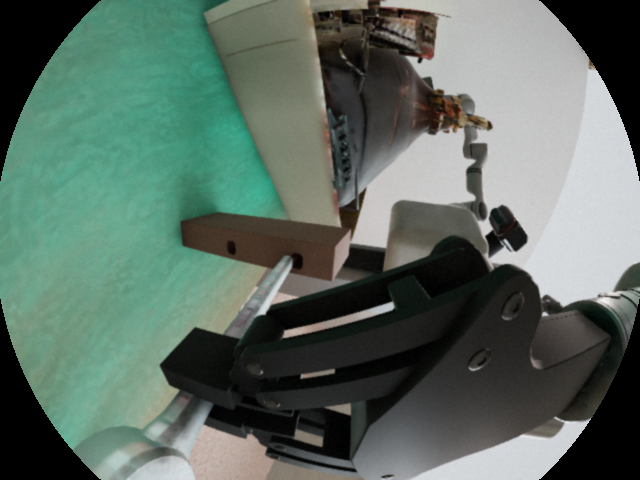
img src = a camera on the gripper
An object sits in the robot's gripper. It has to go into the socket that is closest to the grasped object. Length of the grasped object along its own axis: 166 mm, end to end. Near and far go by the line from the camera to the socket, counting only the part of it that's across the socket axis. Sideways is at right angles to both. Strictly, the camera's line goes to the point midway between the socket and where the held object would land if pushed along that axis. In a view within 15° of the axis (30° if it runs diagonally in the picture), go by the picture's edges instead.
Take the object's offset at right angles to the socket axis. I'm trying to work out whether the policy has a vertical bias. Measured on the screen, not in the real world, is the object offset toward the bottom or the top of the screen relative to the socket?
Top

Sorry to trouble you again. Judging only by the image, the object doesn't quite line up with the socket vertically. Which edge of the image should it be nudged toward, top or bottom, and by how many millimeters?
Bottom, 3.6 mm

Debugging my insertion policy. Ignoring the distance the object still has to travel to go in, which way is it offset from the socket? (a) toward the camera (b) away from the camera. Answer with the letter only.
b

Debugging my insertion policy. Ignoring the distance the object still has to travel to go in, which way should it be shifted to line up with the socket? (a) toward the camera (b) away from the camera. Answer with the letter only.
a

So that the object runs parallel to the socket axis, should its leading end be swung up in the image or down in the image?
down

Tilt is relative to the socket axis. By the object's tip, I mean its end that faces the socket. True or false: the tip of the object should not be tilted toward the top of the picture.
True

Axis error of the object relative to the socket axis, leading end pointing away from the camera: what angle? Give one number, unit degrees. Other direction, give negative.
11

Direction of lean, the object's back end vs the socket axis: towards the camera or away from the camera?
towards

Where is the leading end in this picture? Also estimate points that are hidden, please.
(287, 261)

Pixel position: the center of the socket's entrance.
(296, 261)

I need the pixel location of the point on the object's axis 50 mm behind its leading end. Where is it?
(265, 295)

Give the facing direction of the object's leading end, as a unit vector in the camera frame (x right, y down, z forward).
[0.09, -0.24, 0.97]

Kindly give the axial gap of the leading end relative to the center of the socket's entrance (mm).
3.8 mm
